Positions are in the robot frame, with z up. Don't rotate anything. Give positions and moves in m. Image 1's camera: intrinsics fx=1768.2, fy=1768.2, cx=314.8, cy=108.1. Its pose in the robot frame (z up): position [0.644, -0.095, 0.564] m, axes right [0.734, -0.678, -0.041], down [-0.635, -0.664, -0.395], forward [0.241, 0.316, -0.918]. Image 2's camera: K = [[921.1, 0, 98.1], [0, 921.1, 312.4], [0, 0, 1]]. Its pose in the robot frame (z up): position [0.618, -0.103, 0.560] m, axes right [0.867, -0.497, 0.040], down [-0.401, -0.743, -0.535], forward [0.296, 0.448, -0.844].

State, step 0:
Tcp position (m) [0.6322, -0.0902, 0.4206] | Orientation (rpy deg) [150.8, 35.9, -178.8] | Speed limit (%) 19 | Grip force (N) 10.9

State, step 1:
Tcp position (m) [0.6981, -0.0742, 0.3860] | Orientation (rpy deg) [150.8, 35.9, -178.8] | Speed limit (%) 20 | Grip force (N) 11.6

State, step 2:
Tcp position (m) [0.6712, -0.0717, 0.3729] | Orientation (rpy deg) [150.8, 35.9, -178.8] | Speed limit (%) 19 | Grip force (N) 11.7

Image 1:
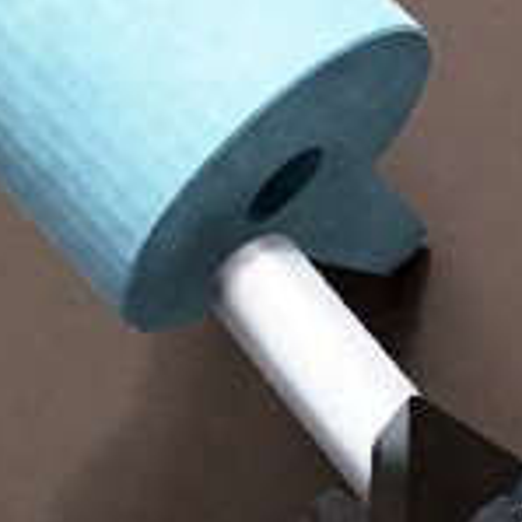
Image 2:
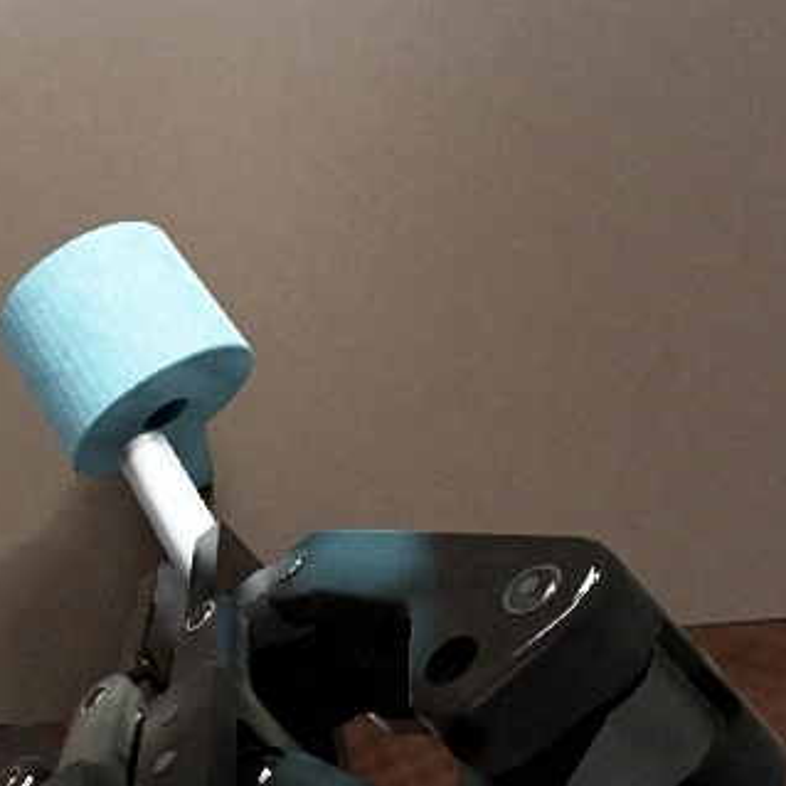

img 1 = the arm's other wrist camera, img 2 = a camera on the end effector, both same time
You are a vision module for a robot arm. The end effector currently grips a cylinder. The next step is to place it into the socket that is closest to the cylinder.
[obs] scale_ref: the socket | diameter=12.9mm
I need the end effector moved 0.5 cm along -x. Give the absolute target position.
[0.6662, -0.0717, 0.3729]
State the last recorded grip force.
11.7 N
